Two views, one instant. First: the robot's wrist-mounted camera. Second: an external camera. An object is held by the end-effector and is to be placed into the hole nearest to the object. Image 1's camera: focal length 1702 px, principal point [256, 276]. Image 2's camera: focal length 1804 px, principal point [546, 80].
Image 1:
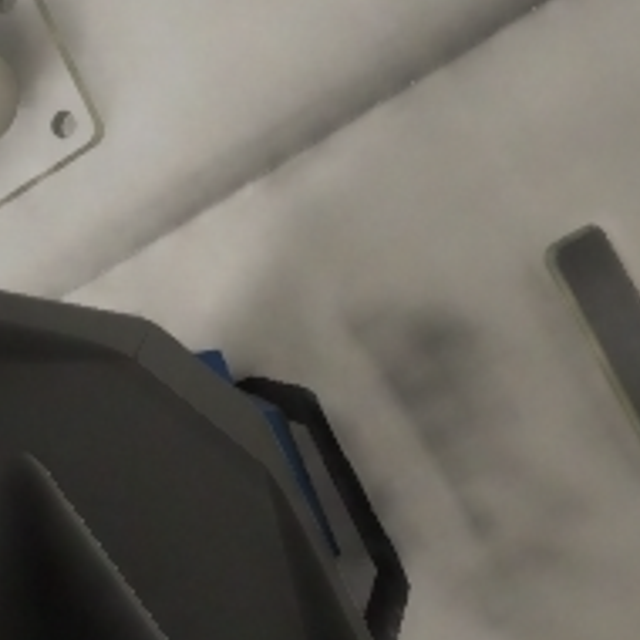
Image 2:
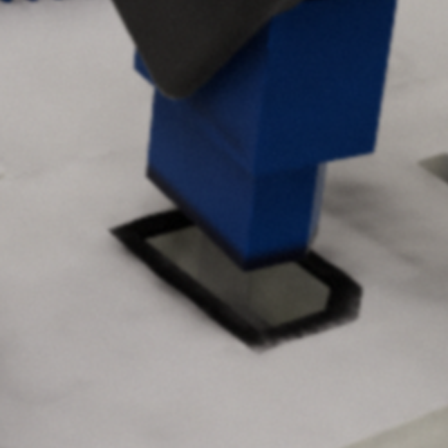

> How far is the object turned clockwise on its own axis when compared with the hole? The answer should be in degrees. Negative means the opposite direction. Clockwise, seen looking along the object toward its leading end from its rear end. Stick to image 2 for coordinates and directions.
4.9

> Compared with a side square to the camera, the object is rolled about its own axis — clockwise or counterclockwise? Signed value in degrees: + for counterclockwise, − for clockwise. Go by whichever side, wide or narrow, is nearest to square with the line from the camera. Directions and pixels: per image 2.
33.0

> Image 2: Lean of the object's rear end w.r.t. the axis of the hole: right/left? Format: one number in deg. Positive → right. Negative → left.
1.8

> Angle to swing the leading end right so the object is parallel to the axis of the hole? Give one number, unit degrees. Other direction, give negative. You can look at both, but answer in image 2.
1.8

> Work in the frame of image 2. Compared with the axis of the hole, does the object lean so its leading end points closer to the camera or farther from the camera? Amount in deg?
0.9° farther

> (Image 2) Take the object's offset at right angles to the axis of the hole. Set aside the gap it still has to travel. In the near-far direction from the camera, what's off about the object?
It's too far from the camera.
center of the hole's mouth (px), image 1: [286, 526]
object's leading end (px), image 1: [257, 503]
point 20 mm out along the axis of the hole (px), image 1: [170, 565]
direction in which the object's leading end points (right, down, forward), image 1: [0.36, -0.01, 0.93]
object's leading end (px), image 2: [239, 213]
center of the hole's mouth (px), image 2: [245, 266]
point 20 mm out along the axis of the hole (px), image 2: [262, 56]
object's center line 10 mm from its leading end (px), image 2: [251, 110]
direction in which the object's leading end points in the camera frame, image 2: [-0.17, 0.90, 0.40]
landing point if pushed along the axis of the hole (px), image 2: [235, 253]
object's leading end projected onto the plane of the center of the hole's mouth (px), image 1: [278, 496]
